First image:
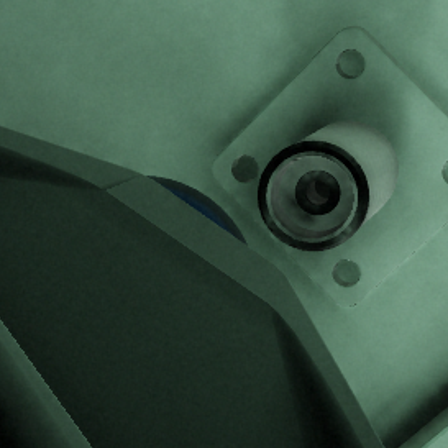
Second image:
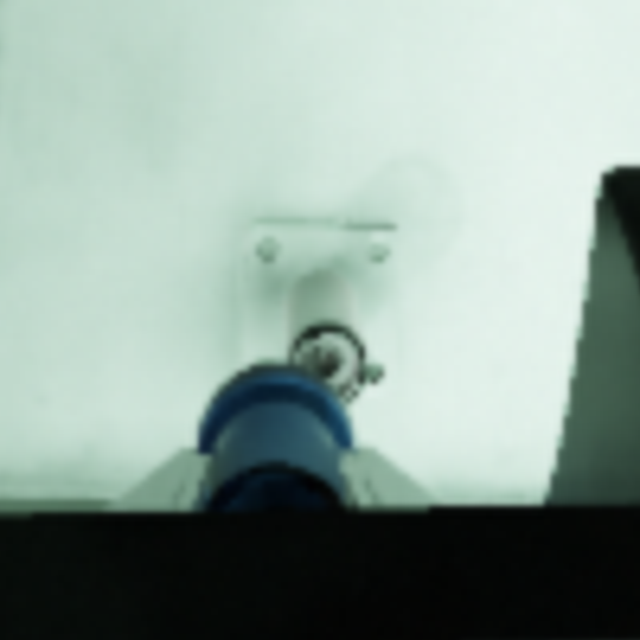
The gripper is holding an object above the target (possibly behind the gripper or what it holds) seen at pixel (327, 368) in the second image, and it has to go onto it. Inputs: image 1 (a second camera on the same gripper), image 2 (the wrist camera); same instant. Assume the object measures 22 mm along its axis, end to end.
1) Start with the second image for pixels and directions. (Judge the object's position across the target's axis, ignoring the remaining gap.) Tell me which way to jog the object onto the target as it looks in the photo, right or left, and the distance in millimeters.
Right, 5.6 millimeters
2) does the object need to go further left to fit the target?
no
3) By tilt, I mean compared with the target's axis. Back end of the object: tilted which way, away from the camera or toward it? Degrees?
Away from the camera, 5°
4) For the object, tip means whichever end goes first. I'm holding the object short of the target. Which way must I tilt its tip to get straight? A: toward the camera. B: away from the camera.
B
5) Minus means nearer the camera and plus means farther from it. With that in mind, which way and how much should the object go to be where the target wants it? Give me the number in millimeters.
+3.5 mm
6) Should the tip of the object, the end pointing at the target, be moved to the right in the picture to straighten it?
No
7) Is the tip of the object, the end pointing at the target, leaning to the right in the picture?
Yes
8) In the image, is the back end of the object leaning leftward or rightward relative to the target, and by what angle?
Leftward, 2°
